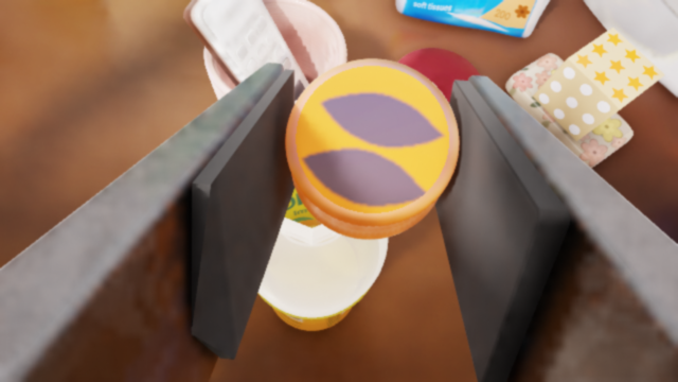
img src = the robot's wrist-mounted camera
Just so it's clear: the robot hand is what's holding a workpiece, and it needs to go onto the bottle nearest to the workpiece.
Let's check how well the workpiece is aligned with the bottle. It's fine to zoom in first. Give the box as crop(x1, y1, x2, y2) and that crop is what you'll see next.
crop(180, 70, 490, 380)
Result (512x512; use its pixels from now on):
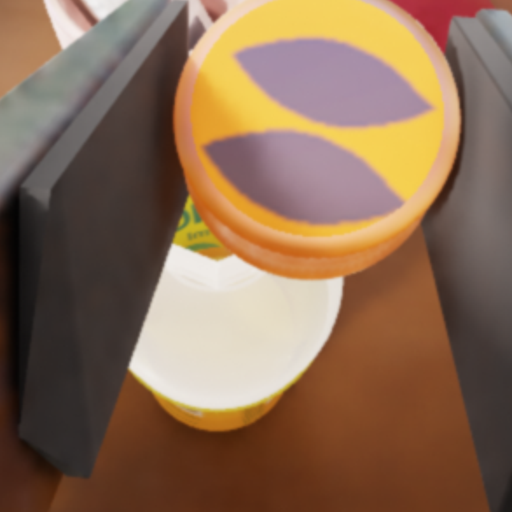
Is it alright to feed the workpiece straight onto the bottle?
Not yet. Swing the workpiece's rear end 4.0° to the right and 9.8° away from the viewer, pivoting on its bottom. Move the workpiece 13.4 mm to the left and 4.1 mm away from the viewer. Then guide it straight on.
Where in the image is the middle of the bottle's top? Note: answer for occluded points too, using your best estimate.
(217, 193)
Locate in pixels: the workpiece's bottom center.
(309, 155)
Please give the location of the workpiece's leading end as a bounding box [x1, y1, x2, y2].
[186, 38, 434, 279]
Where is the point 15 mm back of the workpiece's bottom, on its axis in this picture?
(314, 123)
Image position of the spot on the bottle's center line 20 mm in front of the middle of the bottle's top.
(217, 150)
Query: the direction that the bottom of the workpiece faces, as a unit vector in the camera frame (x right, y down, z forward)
[0.03, 0.17, 0.98]
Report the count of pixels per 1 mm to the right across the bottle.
5.4
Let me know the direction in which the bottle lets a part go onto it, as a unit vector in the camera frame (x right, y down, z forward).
[-0.06, 0.33, 0.94]
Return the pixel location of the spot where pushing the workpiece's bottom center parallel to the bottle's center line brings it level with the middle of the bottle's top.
(287, 224)
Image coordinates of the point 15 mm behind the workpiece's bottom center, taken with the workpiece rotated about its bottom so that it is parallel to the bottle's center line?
(325, 104)
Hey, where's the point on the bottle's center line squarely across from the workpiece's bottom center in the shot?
(216, 114)
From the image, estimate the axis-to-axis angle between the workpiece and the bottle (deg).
10.6°
